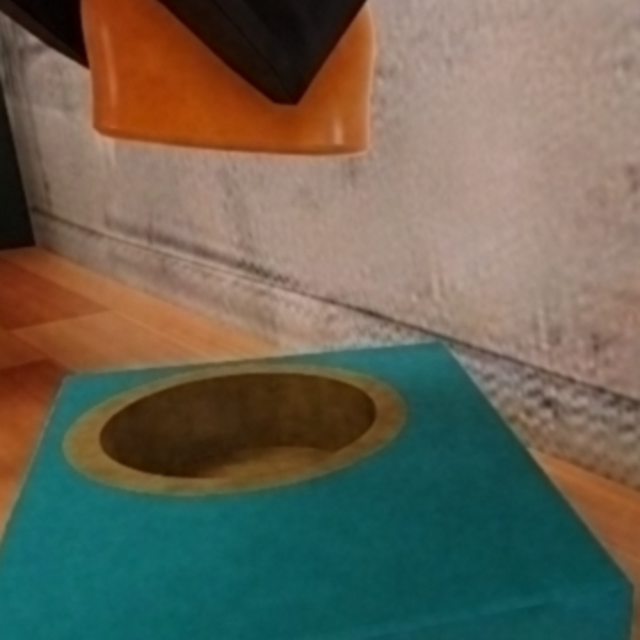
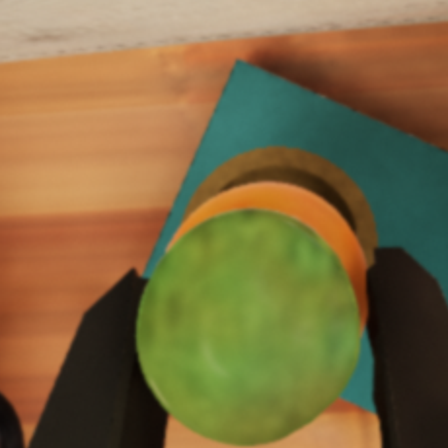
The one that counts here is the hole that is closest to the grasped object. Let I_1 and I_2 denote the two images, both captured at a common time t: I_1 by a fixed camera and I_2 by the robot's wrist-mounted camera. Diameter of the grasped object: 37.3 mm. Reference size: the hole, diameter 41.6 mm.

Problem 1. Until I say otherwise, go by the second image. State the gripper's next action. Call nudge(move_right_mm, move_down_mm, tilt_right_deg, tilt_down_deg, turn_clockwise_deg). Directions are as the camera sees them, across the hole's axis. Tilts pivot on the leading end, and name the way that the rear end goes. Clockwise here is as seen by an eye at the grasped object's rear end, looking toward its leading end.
nudge(-0.9, 4.0, 0, 6, 0)
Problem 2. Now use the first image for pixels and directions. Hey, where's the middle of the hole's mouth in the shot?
(243, 417)
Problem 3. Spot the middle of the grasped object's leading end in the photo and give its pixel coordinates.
(238, 143)
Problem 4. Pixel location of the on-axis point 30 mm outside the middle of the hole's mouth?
(219, 228)
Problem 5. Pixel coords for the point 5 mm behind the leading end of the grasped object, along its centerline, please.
(237, 105)
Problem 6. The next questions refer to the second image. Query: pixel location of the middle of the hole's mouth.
(277, 246)
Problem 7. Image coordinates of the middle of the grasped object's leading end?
(270, 275)
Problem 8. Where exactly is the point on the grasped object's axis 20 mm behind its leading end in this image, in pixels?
(262, 295)
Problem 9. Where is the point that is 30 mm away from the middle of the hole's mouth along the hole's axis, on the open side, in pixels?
(269, 278)
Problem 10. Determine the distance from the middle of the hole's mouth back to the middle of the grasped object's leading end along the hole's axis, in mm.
41.7
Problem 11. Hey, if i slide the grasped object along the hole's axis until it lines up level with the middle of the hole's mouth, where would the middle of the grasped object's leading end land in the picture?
(281, 230)
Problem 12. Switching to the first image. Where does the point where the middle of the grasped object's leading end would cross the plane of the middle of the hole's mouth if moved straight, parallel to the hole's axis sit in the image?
(269, 413)
